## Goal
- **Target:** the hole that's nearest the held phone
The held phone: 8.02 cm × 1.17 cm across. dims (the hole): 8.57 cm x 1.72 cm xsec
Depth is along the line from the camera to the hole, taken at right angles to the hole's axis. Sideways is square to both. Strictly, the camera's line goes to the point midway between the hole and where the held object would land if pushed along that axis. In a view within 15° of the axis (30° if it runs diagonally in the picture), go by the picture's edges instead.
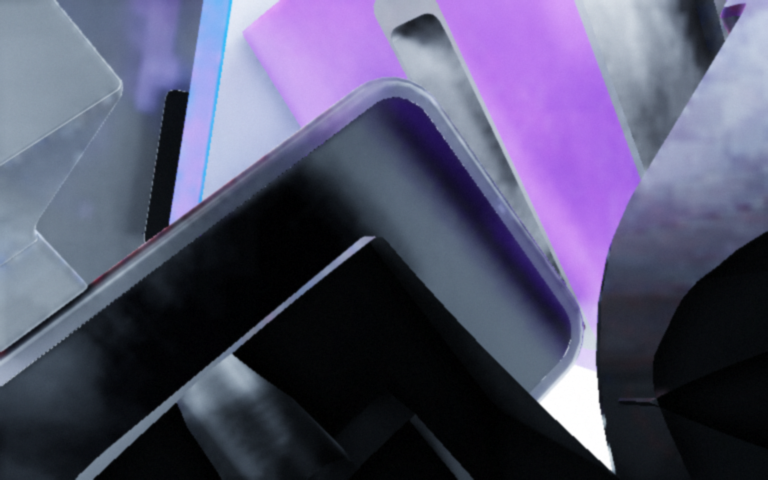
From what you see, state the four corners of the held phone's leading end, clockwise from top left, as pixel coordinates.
(407, 92), (427, 78), (591, 315), (560, 309)
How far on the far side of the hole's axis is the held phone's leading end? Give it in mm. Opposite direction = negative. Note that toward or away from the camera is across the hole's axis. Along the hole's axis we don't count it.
-0.6
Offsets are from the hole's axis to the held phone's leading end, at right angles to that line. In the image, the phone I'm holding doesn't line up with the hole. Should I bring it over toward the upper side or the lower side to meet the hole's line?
upper
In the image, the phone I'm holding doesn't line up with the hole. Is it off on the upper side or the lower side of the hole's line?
lower
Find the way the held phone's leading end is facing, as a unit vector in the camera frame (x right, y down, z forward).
[0.74, -0.62, 0.26]
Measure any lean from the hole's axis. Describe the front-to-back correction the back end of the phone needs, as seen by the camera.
Leaning toward the camera
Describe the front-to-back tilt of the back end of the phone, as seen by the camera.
Leaning away from the camera
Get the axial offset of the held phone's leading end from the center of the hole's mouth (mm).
1.7 mm
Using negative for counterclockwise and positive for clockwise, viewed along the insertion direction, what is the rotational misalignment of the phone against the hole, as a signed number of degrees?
-12°
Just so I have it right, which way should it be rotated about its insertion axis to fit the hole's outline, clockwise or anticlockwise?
Clockwise
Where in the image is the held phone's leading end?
(500, 204)
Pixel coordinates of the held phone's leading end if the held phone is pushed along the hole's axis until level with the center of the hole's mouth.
(504, 200)
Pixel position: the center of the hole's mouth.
(495, 193)
